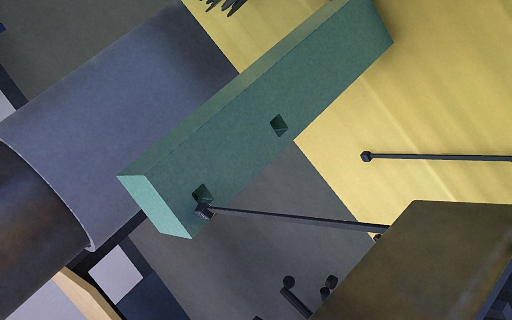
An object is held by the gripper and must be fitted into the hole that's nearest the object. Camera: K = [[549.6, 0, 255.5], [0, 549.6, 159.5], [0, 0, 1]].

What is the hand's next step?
Twist the object 16.1° clockwise, as seen from its back end. Move the object 4.7 mm toward the top of the picture. Then guide it straight in.

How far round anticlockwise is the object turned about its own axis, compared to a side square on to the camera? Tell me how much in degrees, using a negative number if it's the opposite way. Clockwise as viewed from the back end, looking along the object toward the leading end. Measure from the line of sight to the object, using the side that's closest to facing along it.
-27.0

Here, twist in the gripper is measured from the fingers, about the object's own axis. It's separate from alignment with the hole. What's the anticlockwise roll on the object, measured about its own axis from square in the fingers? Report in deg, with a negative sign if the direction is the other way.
15.8
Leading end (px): [201, 210]
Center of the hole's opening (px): [202, 196]
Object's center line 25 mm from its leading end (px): [241, 215]
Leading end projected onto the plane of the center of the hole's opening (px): [200, 210]
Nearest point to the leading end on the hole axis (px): [203, 196]
